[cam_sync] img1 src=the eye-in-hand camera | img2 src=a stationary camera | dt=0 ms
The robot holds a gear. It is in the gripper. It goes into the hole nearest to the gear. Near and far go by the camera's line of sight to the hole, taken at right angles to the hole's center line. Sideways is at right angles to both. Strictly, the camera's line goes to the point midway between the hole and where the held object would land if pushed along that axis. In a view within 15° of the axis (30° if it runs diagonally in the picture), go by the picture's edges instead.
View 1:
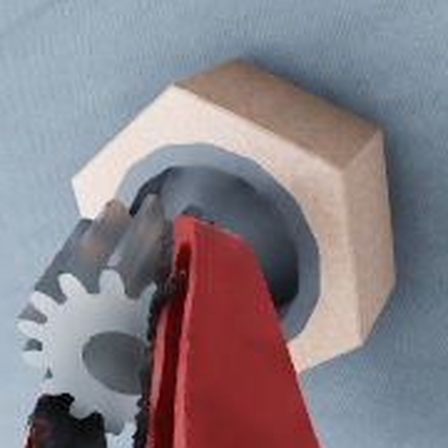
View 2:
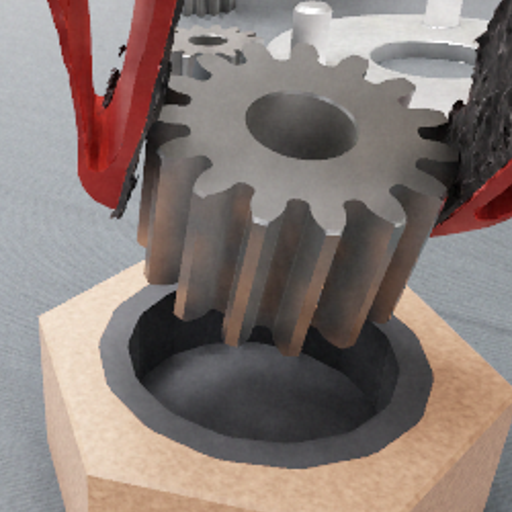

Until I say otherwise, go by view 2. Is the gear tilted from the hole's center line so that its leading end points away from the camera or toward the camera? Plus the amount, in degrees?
Away, 15°
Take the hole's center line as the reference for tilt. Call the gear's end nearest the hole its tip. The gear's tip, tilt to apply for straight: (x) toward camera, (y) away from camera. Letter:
x
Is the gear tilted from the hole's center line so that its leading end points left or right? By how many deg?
Left, 6°
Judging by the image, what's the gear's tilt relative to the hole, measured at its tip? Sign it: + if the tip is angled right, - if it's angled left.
-6°
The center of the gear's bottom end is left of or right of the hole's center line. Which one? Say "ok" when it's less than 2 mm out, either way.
ok
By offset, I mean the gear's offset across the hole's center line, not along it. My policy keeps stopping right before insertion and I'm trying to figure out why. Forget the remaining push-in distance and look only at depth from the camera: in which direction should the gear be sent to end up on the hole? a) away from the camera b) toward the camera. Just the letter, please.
b
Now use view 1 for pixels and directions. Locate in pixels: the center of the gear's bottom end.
x=160, y=283
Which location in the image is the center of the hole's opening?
x=208, y=256
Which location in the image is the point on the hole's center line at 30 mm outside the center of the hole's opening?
x=137, y=321
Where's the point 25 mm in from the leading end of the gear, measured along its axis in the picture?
x=123, y=362
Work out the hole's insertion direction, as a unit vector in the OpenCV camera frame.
[0.54, -0.50, 0.68]
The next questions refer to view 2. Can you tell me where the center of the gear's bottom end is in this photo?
x=268, y=250
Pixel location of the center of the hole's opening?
x=259, y=349
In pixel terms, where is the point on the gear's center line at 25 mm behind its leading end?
x=300, y=127
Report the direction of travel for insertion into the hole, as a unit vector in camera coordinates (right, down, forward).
[0.04, 0.86, 0.51]
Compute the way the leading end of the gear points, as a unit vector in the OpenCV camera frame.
[-0.01, 0.69, 0.73]
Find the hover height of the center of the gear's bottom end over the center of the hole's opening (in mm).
17.8 mm
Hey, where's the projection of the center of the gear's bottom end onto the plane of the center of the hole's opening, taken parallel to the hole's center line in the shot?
x=259, y=339
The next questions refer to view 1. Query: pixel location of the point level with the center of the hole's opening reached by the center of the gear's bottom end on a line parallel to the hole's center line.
x=199, y=248
